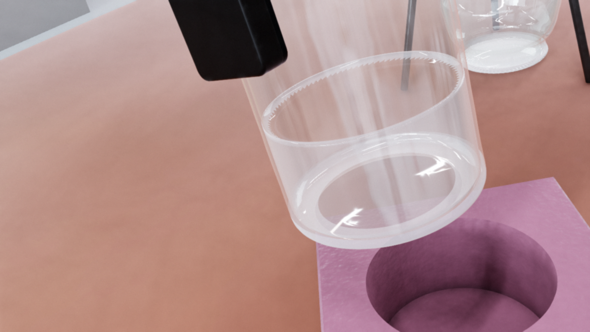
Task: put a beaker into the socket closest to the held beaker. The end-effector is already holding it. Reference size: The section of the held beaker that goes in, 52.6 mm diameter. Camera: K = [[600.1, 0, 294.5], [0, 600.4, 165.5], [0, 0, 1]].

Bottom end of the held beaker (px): (386, 193)
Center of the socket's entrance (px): (457, 274)
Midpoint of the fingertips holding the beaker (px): (349, 27)
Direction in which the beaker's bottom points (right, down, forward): [0.29, 0.86, 0.43]
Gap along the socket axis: 32 mm
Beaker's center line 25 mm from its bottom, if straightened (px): (372, 110)

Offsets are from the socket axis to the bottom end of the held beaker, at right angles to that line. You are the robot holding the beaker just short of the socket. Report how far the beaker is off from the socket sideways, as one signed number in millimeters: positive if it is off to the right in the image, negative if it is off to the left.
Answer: -16 mm

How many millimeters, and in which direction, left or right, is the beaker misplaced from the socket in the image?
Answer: 16 mm, left

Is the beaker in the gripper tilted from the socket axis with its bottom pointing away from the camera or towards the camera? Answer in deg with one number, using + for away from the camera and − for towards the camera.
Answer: -3.8

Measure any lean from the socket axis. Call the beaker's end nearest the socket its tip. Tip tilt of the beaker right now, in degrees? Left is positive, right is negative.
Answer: -5.3°
